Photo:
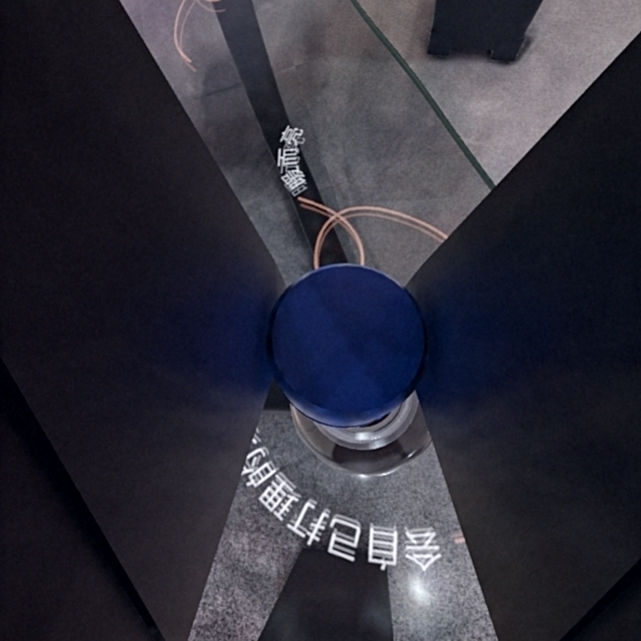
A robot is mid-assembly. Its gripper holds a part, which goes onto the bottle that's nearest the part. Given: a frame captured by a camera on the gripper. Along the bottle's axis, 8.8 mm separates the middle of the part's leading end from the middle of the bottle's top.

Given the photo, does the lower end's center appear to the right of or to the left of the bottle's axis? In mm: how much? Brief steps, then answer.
Lower end at (342, 357), bottle at (358, 386)
Gap along the axis ≈ 8.8 mm
Pushed straight on, it lands at (345, 362)
Its miss has a component of 12.8 px left
Scale that way ≈ 4.04 px/mm
Offset = 12.8 / 4.04 = 3.2 mm
=> Left, 3.2 mm
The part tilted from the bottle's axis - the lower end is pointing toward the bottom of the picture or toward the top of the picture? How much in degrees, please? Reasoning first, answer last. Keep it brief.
Lower end at (342, 357)
10 mm back along its center line: (345, 347)
If it were straight, that would be at (339, 351)
The difference has a component of 4.0 px toward the top of the picture
At about 4.92 px/mm, that's 4.0 / 4.92 = 0.8 mm
Its top leans asin(0.8 / 10) = 5° that way, so its lower end points toward the bottom of the picture
=> Down, 5°
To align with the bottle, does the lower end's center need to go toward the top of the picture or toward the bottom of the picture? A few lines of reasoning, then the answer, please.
Lower end at (342, 357), bottle at (358, 386)
Gap along the axis ≈ 8.8 mm
Pushed straight on, it lands at (345, 362)
Its miss has a component of 25.0 px toward the top of the picture
Scale that way ≈ 4.06 px/mm
Offset = 25.0 / 4.06 = 6.2 mm
=> Down
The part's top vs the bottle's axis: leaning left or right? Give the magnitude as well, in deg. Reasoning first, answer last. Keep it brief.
Lower end at (342, 357)
10 mm back along its center line: (345, 347)
If it were straight, that would be at (339, 351)
The difference has a component of 6.0 px right
At about 4.96 px/mm, that's 6.0 / 4.96 = 1.2 mm
Its top leans asin(1.2 / 10) = 7° that way, so its lower end points left
=> Right, 7°
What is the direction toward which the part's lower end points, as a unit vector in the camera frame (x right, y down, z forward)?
[0.01, 0.31, 0.95]
